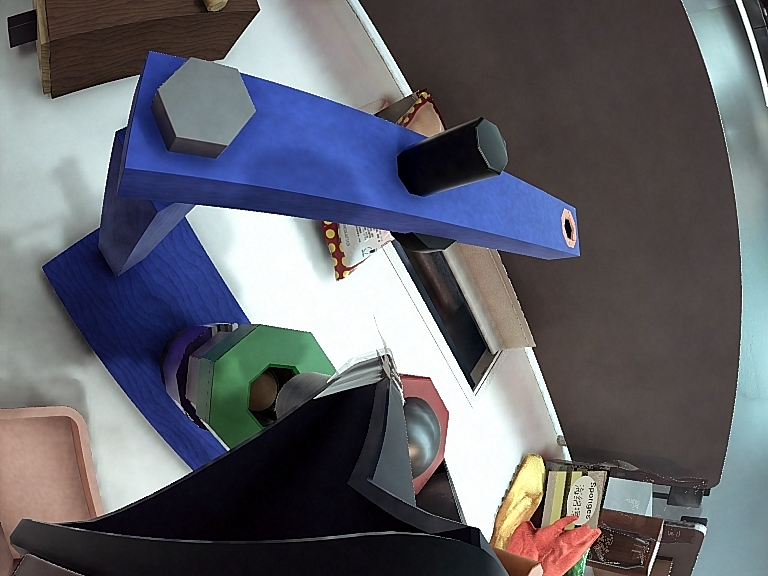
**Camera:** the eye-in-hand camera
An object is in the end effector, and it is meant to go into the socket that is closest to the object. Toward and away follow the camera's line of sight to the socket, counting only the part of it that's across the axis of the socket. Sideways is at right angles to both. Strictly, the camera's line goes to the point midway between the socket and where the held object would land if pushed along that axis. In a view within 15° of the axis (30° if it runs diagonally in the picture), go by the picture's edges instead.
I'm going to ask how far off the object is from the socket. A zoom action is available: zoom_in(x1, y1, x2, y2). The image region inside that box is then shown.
zoom_in(180, 240, 500, 560)
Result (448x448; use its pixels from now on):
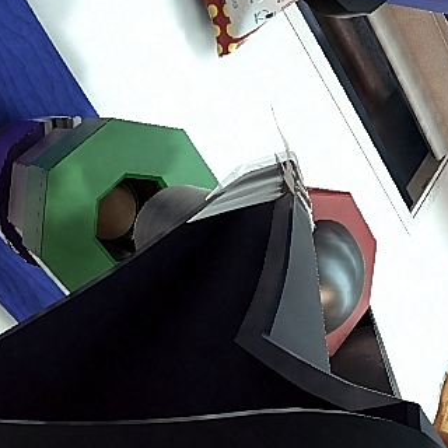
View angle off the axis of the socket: 28°
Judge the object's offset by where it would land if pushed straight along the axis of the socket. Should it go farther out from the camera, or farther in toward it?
Farther out from the camera, 8.3 mm.
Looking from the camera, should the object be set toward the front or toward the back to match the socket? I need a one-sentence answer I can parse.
It should be set toward the back.
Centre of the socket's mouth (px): [138, 221]
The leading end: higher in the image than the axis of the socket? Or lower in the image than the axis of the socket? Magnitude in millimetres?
Higher, 0.6 mm
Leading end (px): [170, 230]
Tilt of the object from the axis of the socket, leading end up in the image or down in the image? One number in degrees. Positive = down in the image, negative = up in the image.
-1
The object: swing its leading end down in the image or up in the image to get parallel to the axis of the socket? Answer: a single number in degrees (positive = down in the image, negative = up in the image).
1
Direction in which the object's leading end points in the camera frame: [-0.66, 0.06, 0.75]
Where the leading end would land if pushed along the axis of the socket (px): [116, 211]
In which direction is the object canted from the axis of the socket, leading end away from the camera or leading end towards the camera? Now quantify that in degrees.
0°
